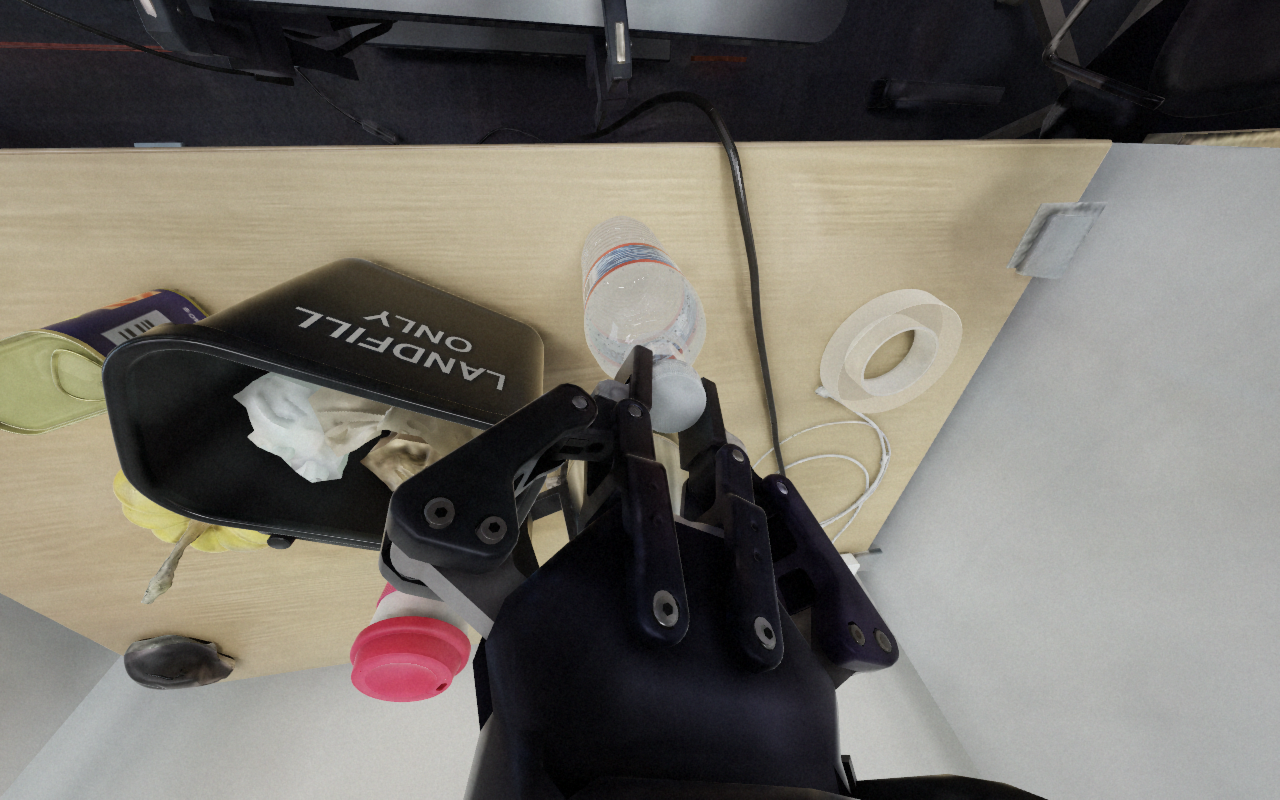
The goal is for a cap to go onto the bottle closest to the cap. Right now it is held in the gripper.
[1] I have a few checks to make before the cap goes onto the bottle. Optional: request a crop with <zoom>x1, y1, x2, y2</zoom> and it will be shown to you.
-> <zoom>590, 310, 720, 440</zoom>
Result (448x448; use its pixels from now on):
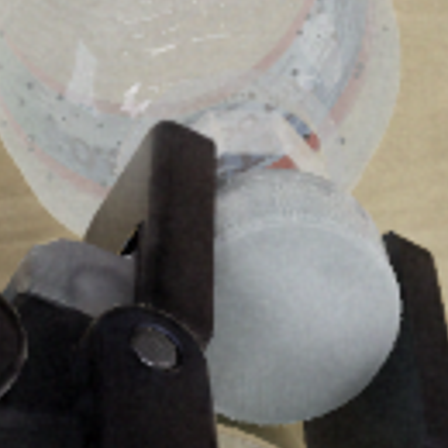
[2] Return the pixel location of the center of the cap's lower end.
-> (266, 278)
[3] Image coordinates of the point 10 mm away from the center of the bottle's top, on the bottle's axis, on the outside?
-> (260, 263)
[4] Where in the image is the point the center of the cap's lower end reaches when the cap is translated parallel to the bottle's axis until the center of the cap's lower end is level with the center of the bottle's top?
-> (250, 230)
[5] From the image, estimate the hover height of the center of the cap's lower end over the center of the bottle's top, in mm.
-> 10.9 mm
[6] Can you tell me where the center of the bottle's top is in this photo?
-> (245, 220)
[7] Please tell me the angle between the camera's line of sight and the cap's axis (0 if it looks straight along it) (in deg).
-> 28.5°
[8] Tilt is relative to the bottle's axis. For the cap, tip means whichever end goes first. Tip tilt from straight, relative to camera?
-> 7.9° away from the camera.
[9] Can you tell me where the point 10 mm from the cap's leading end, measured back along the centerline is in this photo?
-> (280, 318)
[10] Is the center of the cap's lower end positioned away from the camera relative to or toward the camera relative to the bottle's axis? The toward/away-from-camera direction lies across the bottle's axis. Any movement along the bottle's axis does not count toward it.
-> Away
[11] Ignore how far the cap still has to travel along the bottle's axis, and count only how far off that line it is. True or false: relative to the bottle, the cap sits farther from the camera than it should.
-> True
